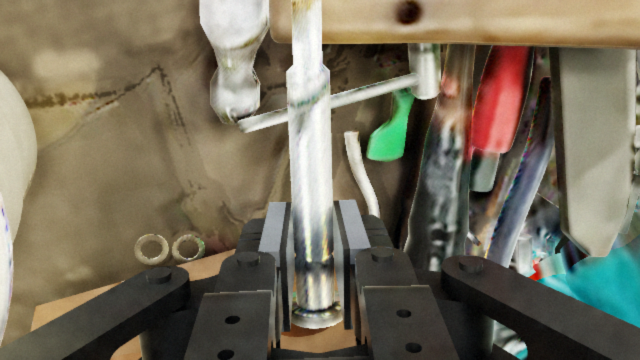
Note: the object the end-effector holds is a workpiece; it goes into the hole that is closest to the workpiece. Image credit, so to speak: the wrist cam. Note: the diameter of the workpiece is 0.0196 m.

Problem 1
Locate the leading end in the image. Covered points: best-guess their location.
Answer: (316, 313)
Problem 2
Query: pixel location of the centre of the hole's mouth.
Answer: (304, 314)
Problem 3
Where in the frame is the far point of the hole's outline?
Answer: (301, 295)
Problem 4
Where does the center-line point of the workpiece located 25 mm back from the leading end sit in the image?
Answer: (313, 240)
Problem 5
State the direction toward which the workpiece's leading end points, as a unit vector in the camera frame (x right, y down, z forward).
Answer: [0.03, 0.96, 0.28]
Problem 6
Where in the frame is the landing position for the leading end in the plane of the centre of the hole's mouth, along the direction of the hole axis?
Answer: (316, 317)
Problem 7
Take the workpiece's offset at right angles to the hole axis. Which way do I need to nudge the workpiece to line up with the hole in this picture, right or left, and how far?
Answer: Left, 3.8 mm
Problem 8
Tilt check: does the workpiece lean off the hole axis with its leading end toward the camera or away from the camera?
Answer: toward
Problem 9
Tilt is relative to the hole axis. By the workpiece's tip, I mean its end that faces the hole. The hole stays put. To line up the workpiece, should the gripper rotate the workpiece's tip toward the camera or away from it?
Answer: Rotate the tip 2° away from the camera.
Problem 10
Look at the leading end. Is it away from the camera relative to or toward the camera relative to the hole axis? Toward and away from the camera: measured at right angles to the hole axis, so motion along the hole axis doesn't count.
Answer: toward
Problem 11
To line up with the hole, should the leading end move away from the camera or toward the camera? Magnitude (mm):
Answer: 3.2 mm away
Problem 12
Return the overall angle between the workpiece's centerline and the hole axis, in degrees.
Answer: 6
